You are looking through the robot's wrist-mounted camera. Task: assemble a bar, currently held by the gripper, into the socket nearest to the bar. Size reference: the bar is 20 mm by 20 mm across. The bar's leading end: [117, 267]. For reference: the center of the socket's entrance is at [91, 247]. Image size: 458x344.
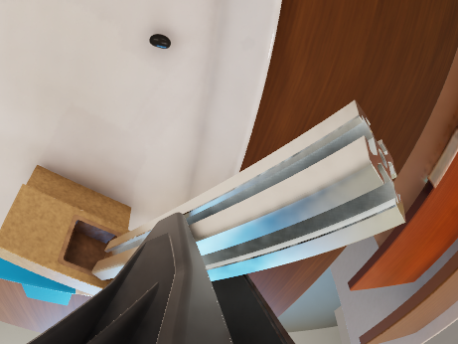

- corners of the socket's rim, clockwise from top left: [76, 218], [117, 236], [107, 276], [62, 259]

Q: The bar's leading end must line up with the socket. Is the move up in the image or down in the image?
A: up

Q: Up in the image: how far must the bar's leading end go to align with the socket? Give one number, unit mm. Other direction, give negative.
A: 9.6

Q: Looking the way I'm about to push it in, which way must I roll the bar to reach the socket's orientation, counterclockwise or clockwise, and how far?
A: Counterclockwise, 13°.

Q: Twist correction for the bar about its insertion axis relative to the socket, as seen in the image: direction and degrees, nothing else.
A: counterclockwise 13°

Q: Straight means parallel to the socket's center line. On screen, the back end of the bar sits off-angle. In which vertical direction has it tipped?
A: Down

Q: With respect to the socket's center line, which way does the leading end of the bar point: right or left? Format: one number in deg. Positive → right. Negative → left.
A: -3

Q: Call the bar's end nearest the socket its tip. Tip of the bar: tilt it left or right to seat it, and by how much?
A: Right by 3°
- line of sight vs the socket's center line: 26°

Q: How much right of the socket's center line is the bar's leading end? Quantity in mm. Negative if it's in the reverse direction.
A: 12.3
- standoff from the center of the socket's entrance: 3.7 mm
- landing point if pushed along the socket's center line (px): [114, 269]
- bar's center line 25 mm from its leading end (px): [143, 259]
